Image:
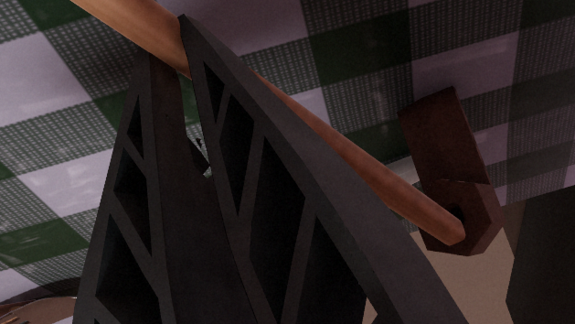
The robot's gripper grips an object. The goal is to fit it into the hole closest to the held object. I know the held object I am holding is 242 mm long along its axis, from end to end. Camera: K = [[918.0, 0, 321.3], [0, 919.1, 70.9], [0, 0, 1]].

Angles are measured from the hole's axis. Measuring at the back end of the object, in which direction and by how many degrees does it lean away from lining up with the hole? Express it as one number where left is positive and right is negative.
+7°
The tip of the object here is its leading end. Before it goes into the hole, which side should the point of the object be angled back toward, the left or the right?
It should be angled back toward the left.
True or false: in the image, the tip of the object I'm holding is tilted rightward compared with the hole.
True
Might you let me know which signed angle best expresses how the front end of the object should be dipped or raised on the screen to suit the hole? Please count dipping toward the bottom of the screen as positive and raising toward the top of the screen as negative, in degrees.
-15°
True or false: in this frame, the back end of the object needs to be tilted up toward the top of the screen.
False
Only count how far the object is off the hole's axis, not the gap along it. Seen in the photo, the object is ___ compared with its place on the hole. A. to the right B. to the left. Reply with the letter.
A
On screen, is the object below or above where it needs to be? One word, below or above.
below
